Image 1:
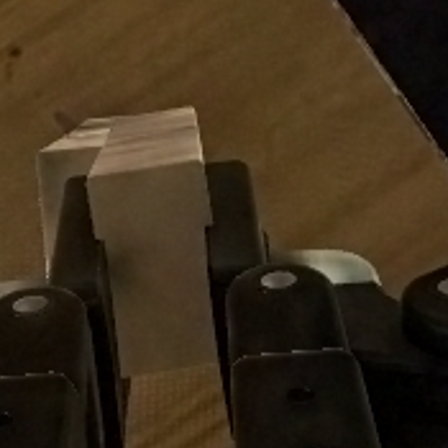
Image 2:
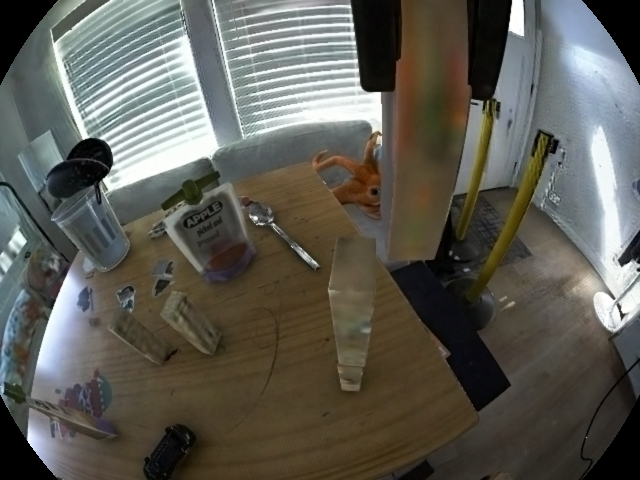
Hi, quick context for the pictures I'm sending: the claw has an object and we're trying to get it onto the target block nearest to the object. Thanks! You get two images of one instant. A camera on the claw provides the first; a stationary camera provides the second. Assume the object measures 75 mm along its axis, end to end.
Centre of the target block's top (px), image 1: (80, 215)
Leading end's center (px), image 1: (165, 181)
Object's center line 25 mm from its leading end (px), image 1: (164, 202)
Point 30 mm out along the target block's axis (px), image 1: (66, 238)
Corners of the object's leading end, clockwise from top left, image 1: (113, 118), (194, 105), (218, 244), (136, 256)
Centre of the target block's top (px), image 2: (354, 261)
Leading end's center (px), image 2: (405, 231)
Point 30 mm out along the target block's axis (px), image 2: (351, 184)
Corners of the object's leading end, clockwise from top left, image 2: (379, 208), (419, 208), (434, 260), (386, 261)
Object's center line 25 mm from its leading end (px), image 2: (414, 164)
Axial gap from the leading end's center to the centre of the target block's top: 8.8 mm
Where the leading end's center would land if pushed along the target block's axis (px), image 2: (402, 250)
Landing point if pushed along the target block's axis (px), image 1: (166, 176)
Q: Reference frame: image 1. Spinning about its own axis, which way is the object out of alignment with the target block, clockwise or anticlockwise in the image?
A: It's out anticlockwise.
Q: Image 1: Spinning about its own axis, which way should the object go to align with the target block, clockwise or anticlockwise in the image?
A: It should go clockwise.
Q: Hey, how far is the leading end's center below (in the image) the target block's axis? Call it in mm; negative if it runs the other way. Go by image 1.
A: -7.4
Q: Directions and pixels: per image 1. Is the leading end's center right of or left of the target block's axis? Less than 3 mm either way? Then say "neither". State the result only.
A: Right
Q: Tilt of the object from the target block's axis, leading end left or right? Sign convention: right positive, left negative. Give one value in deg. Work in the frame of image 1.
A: -0.7
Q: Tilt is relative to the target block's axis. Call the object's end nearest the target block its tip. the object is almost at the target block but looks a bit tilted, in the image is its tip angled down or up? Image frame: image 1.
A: its tip is angled up.
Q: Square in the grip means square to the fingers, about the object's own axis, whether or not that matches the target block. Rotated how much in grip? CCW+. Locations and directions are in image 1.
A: +3.1°
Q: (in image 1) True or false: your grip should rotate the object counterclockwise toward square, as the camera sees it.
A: False
